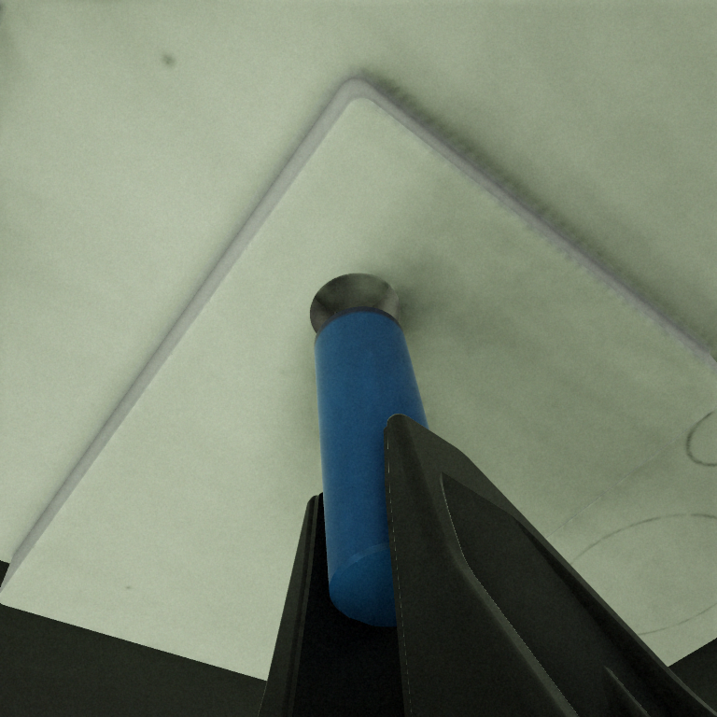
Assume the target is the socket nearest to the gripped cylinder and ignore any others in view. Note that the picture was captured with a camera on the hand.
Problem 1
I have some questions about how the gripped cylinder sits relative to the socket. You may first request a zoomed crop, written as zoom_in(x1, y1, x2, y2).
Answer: zoom_in(180, 210, 490, 520)
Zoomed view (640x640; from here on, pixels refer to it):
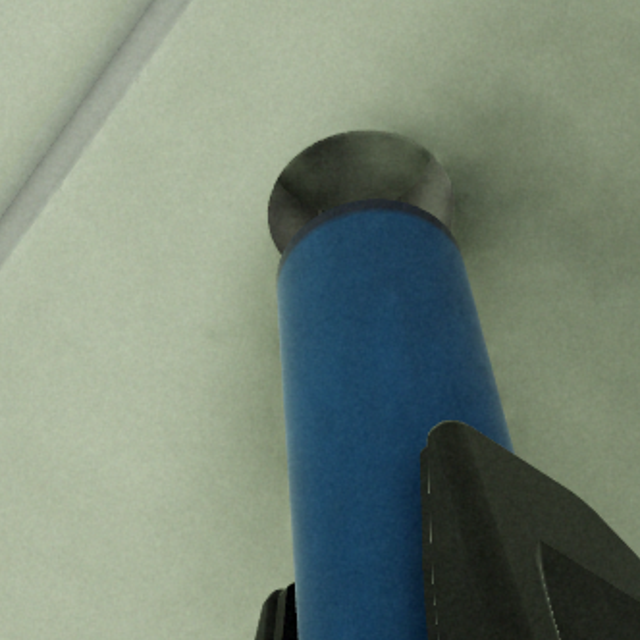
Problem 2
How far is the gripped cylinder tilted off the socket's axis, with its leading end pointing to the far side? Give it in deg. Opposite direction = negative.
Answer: 0
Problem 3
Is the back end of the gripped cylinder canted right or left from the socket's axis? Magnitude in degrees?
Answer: 0°
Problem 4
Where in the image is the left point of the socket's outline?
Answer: (269, 228)
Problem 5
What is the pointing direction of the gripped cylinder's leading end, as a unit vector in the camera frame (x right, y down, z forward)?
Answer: [-0.10, -0.58, 0.81]
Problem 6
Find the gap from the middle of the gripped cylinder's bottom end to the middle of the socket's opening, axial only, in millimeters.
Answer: 9.3 mm
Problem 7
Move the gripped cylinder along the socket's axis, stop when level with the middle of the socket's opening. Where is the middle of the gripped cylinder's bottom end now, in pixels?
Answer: (360, 218)
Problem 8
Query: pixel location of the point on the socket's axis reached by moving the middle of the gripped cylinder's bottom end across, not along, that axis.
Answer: (371, 271)
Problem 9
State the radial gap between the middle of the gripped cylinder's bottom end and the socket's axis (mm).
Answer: 0.5 mm
